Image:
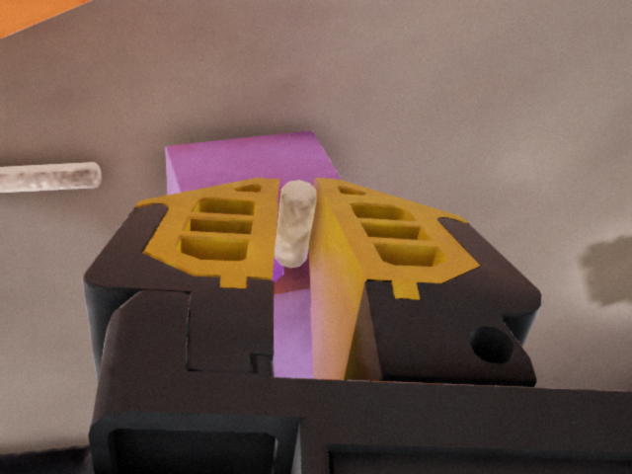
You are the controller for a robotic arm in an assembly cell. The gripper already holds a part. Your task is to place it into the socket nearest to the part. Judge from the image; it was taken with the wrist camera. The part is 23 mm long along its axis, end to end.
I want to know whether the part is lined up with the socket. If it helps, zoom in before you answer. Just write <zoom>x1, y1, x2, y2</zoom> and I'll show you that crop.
<zoom>180, 140, 390, 350</zoom>
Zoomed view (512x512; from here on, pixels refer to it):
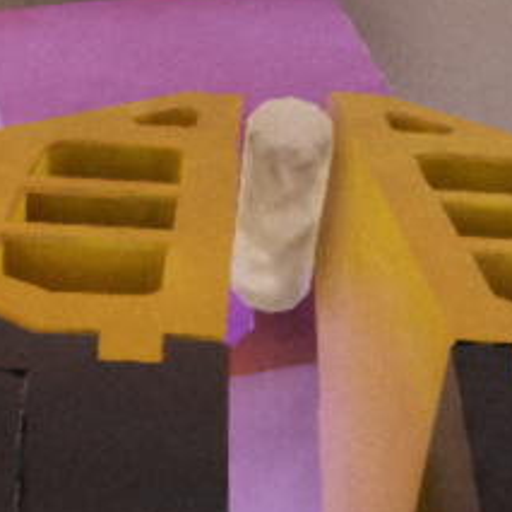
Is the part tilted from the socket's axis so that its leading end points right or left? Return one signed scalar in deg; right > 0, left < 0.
-1
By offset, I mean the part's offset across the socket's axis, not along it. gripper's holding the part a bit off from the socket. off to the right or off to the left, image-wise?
to the right
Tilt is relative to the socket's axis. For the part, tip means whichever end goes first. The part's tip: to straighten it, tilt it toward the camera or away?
Toward, by 8°.
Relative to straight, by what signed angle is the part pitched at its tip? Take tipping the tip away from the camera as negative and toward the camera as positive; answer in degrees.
-8°
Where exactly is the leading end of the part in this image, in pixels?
(269, 287)
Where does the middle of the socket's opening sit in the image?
(193, 309)
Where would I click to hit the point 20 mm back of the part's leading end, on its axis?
(288, 145)
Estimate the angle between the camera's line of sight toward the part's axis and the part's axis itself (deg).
39°
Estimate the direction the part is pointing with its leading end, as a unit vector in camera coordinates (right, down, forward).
[-0.11, 0.65, 0.75]
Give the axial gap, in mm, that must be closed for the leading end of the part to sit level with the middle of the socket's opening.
4.4 mm
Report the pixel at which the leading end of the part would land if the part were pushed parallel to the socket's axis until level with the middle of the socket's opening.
(265, 319)
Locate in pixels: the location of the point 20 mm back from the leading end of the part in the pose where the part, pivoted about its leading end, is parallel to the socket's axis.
(286, 124)
